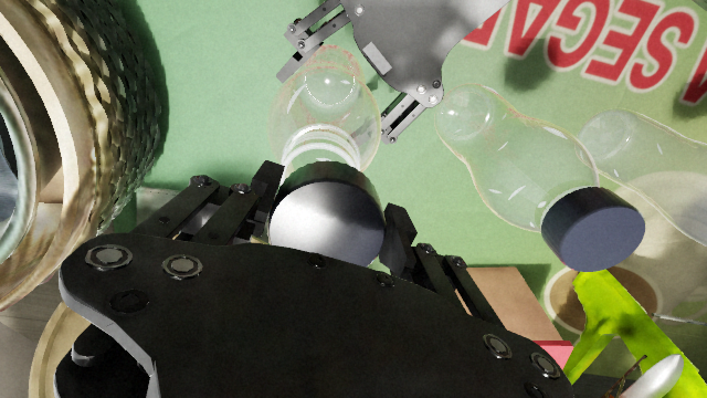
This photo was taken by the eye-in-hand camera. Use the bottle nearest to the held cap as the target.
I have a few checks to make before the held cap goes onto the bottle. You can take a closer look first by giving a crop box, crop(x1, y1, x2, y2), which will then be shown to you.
crop(240, 110, 420, 290)
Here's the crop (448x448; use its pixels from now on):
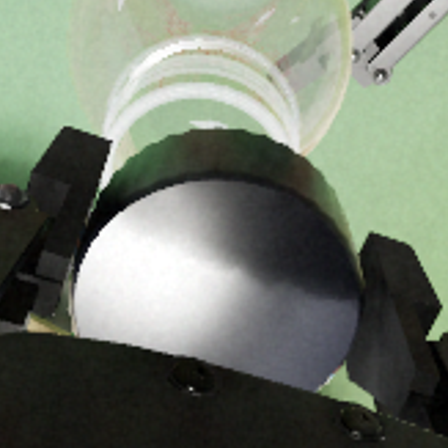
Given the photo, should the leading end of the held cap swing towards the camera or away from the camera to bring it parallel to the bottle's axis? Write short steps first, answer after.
If it were straight, the held cap would be seen about 32° from end-on
It's seen about 27° from end-on
Its tail end leans 32 - 27 = 5° towards the camera, so its leading end points away from the camera
=> Towards
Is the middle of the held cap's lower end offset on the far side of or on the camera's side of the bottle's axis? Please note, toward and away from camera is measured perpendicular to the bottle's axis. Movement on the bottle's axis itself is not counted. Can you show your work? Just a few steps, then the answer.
Leading end at (219, 252), bottle at (198, 179)
Gap along the axis ≈ 16.5 mm
Pushed straight on, it lands at (222, 200)
Its miss has a component of 19.1 px away from the camera
Scale that way ≈ 5.24 px/mm
Offset = 19.1 / 5.24 = 3.6 mm
=> Far side
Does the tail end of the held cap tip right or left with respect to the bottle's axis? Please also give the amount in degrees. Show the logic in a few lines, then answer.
Leading end at (219, 252)
10 mm back along its center line: (218, 283)
If it were straight, that would be at (217, 289)
The difference has a component of 0.7 px right
At about 7.01 px/mm, that's 0.7 / 7.01 = 0.1 mm
Its tail end leans asin(0.1 / 10) = 1° that way, so its leading end points left
=> Right, 1°
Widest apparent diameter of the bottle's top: 201 px
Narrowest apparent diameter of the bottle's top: 176 px
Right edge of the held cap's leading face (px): (349, 260)
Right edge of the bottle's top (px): (298, 187)
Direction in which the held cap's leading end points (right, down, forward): [-0.06, -0.42, 0.91]
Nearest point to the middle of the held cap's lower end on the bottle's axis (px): (193, 229)
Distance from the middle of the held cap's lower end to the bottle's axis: 5.5 mm
